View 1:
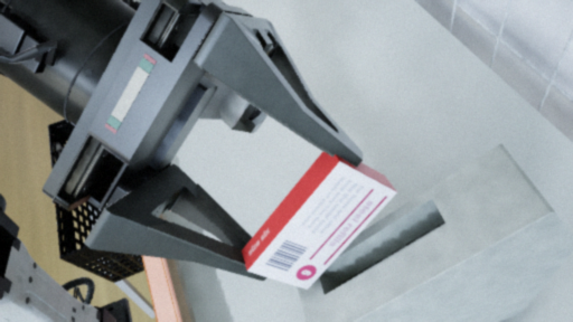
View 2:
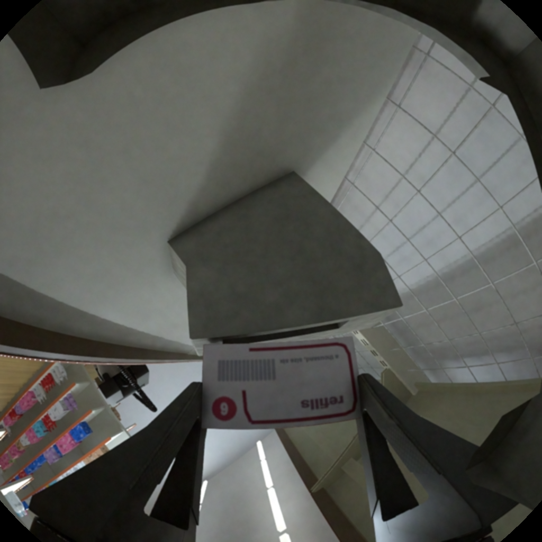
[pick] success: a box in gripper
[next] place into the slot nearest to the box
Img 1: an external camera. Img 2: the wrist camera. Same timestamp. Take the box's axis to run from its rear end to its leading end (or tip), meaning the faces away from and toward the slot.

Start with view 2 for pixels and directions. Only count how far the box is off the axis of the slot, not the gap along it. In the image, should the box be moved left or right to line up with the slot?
Right
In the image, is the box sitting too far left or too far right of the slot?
Left
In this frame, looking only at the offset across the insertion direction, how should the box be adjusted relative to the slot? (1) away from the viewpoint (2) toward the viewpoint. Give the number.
1
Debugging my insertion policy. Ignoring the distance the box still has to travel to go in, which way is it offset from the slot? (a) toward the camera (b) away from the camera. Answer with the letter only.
a
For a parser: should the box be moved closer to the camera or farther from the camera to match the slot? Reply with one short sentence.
It should be moved farther from the camera.
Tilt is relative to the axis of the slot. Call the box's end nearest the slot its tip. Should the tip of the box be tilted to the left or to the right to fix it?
The tip should be tilted to the left.
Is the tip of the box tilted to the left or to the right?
The tip is tilted to the right.
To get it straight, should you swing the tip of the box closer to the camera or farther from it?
closer
